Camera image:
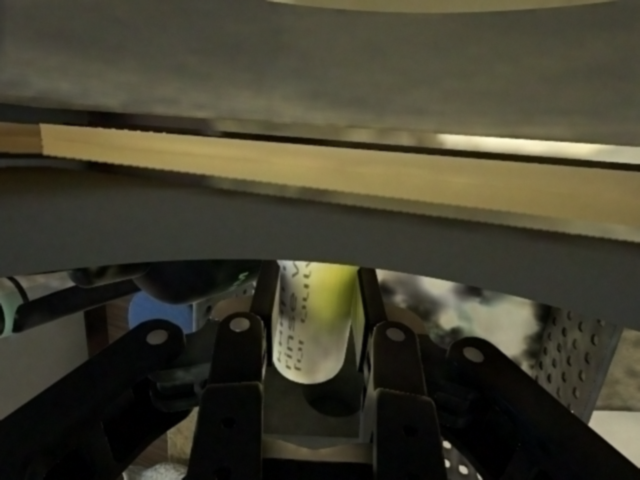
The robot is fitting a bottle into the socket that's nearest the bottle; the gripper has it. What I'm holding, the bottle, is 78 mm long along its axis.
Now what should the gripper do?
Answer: Tilt the bottle's rear end 4 degrees to the near side, pivoting on its leading end. Shift the bottle 14.1 mm right and 3.6 mm to the far side. Then slide it straight in.

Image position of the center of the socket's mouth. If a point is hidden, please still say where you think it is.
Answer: [335, 386]

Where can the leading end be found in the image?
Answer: [307, 359]

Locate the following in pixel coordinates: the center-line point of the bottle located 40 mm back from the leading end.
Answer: [314, 285]

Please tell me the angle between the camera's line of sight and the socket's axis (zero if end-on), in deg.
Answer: 35 degrees

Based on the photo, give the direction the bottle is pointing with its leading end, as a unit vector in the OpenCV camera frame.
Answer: [-0.08, 0.87, 0.48]

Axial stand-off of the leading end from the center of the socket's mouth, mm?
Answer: 21.7 mm

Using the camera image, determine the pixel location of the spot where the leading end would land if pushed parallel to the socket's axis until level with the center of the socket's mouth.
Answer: [305, 388]

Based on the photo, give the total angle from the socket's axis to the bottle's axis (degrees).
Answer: 4 degrees
